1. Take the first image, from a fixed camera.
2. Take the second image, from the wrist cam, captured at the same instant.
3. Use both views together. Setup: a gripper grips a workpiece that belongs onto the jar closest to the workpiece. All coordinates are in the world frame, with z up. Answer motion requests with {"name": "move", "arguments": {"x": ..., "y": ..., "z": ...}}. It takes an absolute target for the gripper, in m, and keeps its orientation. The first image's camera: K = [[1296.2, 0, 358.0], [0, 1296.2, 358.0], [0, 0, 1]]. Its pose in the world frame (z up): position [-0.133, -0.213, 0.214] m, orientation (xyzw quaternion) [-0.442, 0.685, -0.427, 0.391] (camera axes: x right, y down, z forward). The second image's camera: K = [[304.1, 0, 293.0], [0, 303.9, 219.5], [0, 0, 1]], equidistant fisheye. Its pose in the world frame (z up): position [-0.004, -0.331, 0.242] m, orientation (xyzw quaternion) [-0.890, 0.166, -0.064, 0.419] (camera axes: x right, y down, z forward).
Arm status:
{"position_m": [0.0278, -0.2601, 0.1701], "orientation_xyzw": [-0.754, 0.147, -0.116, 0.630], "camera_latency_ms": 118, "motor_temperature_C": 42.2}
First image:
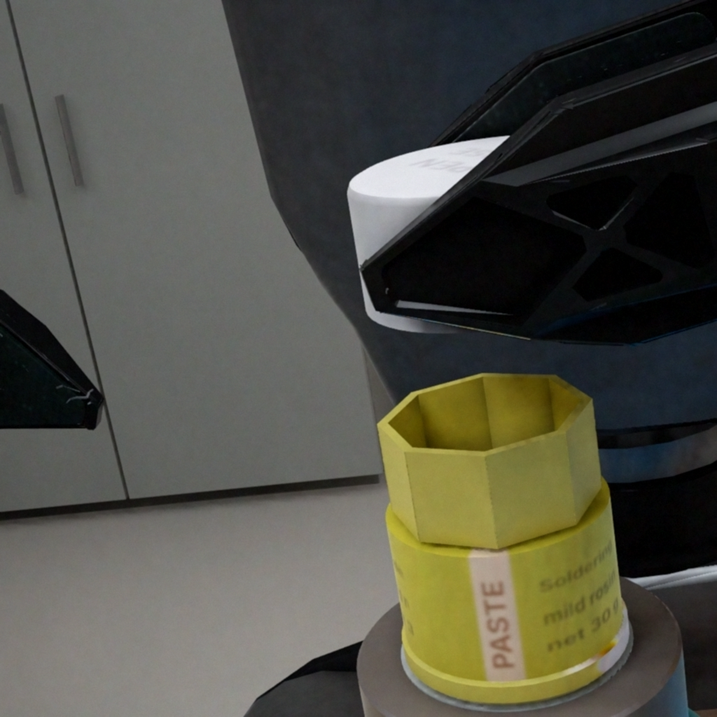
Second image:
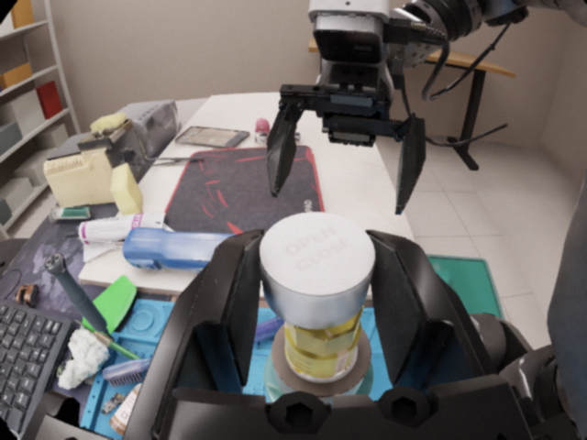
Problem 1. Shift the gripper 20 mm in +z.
{"name": "move", "arguments": {"x": 0.0278, "y": -0.2601, "z": 0.1901}}
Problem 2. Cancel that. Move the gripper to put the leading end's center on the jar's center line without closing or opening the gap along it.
{"name": "move", "arguments": {"x": 0.0331, "y": -0.2583, "z": 0.1701}}
